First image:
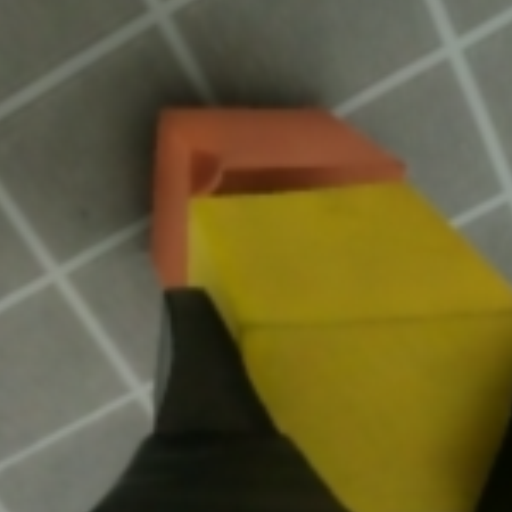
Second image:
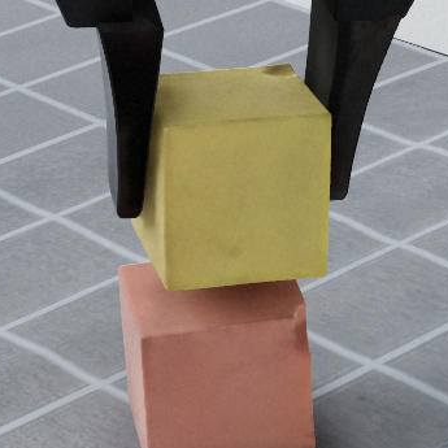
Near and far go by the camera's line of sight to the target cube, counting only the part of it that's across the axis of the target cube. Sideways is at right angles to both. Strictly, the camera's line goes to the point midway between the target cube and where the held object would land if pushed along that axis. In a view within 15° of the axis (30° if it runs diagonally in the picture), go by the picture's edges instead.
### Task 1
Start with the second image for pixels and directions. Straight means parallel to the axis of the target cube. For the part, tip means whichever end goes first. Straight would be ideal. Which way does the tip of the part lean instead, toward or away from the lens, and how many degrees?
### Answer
Toward the lens, 2.3°
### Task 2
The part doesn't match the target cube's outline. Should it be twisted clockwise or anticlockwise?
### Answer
clockwise
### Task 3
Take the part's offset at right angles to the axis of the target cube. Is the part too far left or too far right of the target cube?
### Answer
right
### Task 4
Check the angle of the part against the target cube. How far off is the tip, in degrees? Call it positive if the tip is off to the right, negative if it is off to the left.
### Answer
-4.6°
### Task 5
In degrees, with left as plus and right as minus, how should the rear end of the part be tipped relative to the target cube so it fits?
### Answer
+4.6°
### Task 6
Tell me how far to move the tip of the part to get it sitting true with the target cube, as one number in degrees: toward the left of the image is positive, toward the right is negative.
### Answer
-4.6°
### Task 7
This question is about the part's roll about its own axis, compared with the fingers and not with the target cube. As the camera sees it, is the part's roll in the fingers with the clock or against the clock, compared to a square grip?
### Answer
against the clock
